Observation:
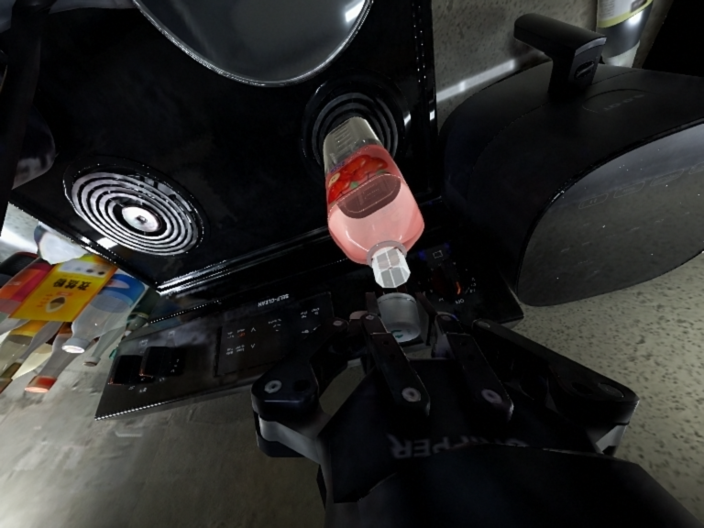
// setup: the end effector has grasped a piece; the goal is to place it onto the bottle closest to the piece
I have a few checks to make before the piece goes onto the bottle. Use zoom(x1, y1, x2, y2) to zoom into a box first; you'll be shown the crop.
zoom(320, 260, 440, 380)
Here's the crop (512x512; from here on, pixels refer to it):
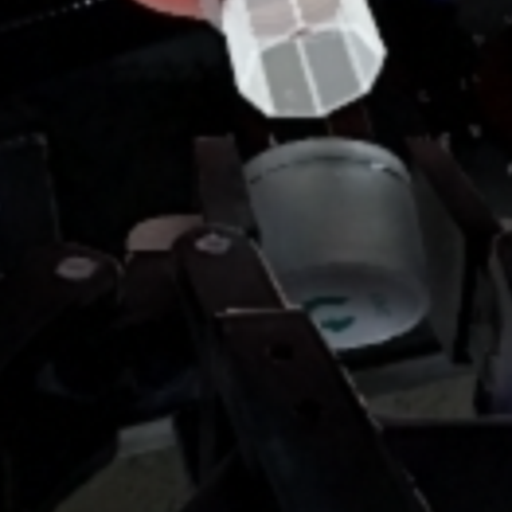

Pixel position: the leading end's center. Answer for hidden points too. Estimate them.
[318, 188]

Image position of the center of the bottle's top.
[311, 73]

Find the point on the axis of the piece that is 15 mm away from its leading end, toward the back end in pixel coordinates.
[330, 265]

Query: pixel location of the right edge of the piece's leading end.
[410, 173]

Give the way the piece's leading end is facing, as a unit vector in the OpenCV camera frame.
[0.00, -0.73, 0.69]

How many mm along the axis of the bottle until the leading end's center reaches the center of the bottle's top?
14.0 mm

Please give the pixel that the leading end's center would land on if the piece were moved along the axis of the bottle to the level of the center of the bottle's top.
[300, 125]

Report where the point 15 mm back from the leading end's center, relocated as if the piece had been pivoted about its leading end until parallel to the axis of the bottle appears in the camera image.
[340, 264]

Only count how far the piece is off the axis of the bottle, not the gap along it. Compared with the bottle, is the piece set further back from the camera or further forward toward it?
Further back

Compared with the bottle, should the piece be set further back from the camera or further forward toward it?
Further forward

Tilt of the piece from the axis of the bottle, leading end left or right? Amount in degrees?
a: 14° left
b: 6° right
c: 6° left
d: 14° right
b

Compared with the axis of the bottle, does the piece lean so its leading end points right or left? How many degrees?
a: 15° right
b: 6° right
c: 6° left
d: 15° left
b
